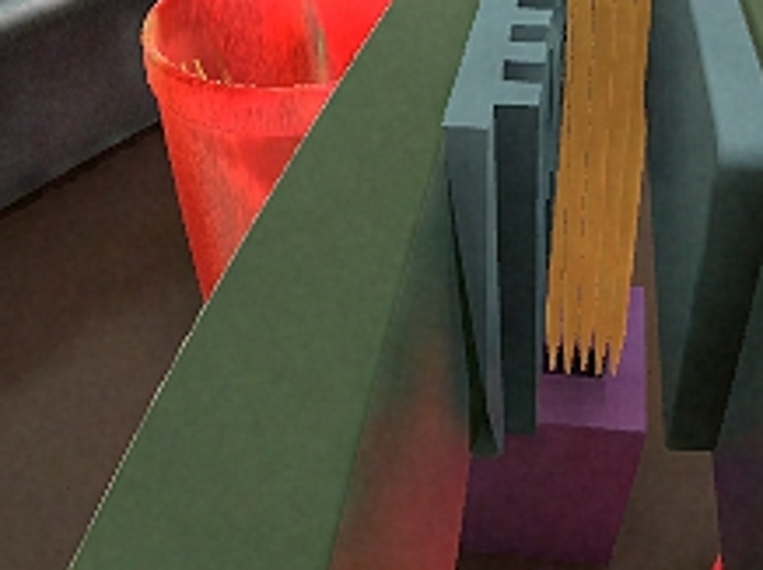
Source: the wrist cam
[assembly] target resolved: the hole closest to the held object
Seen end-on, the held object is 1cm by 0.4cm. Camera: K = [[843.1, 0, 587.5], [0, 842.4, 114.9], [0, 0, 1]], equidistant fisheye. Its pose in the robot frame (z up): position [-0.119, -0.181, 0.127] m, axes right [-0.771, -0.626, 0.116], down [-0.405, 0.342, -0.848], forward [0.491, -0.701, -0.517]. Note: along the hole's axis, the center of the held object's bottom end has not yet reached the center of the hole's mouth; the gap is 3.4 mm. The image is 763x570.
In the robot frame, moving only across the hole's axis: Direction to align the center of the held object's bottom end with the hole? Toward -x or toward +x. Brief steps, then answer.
Move to the right ≈ -2.3 mm, along [-0.84, -0.54, 0.00]
Move away from the viewer ≈ 4.2 mm, along [0.54, -0.84, 0.00]
x: -2.3 × -0.84 + 4.2 × 0.54 = 4.2 mm
=> +x

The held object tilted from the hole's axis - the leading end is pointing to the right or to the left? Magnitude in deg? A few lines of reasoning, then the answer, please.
Leading end at x=583, y=369
50 mm back along its center line: x=604, y=33
If it were straight, that would be at x=639, y=32
The difference has a component of 34.7 px to the left
At about 10.11 px/mm, that's 34.7 / 10.11 = 3.4 mm
Its tail end leans asin(3.4 / 50) = 4° that way, so its leading end points to the right
=> 4° right

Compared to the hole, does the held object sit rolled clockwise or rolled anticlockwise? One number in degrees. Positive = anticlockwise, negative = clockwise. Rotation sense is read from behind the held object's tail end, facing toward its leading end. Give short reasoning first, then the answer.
Across its leading end, its midline runs from x=550, y=368 to x=615, y=371
Matched to the hole, that would run from x=550, y=367 to x=615, y=371
So it's rolled about 1° anticlockwise
=> 1

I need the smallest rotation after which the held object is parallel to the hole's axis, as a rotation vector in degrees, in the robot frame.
[3, -2, 0]

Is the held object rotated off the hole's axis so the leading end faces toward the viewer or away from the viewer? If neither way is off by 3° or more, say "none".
none

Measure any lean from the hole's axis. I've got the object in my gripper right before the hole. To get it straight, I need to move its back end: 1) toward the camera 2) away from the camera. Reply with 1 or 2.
2

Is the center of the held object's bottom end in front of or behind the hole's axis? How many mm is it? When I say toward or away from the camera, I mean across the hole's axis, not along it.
4.2 mm in front

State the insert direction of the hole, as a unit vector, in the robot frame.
[0.00, 0.00, -1.00]

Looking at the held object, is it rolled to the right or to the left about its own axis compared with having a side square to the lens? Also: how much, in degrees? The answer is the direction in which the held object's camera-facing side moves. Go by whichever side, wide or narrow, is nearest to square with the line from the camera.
2° right

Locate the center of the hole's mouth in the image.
x=567, y=360

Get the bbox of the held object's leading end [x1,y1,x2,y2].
[550, 360, 615, 378]

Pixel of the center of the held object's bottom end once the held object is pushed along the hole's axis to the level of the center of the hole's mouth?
x=580, y=385
